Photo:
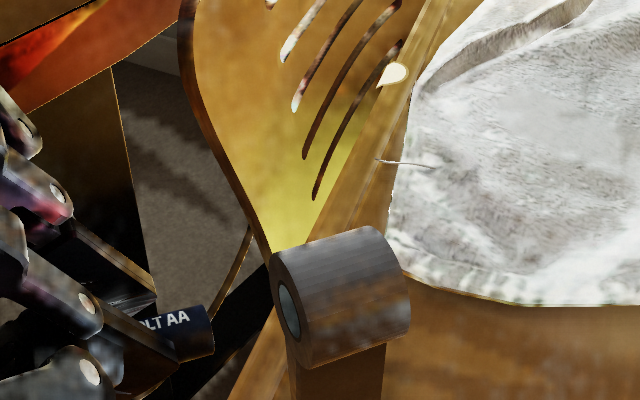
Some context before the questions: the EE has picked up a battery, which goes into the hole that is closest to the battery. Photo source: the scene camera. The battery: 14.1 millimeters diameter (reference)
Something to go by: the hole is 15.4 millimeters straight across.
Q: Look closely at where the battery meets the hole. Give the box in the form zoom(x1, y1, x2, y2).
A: zoom(120, 190, 330, 400)
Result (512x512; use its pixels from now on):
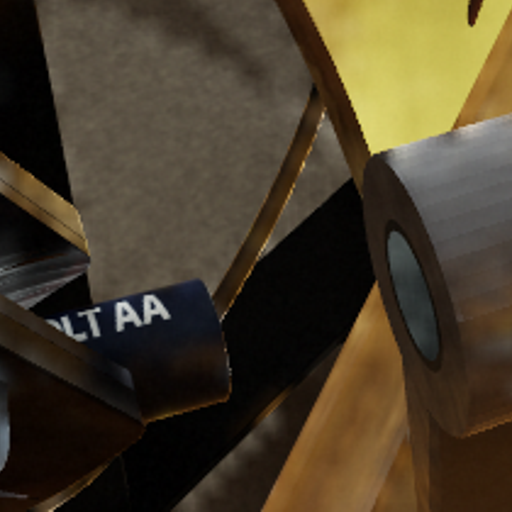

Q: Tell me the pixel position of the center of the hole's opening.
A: (412, 295)

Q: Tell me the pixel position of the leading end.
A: (216, 337)

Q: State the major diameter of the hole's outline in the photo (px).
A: 135 px

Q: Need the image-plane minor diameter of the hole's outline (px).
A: 31 px

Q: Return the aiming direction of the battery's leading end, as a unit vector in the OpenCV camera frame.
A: [0.92, -0.20, 0.34]

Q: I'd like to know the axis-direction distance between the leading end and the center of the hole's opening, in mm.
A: 22.0 mm

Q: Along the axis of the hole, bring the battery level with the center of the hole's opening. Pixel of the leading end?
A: (397, 279)

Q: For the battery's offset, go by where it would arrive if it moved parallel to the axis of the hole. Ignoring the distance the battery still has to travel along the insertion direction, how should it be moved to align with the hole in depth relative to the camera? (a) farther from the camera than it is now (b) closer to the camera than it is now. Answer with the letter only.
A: b

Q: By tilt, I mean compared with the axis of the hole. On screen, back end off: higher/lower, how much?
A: Higher, 3°

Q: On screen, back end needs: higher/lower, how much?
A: Lower, 3°
